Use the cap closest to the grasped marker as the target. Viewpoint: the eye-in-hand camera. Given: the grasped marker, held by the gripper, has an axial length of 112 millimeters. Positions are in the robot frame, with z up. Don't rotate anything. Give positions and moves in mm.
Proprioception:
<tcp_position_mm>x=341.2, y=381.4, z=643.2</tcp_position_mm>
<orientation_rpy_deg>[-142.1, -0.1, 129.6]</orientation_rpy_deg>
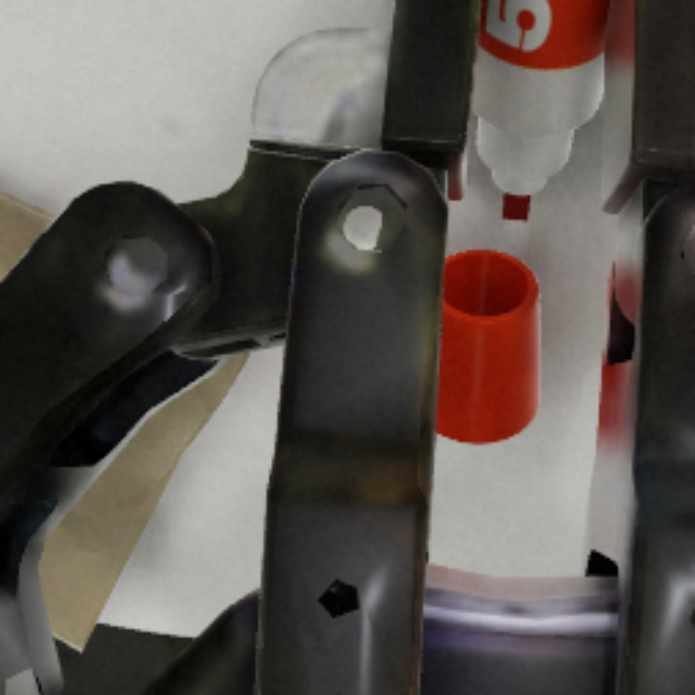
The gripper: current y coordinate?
381.4
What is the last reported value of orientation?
[-142.1, -0.1, 129.6]
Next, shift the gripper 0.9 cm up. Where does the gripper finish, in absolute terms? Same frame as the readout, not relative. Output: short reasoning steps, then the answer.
Now at x=341.2, y=381.4, z=643.2
Move by x=0.0, y=0.0, z=9.0
x: 341.2 + 0.0 = 341.2
y: 381.4 + 0.0 = 381.4
z: 643.2 + 9.0 = 652.2
Final answer: x=341.2, y=381.4, z=652.2
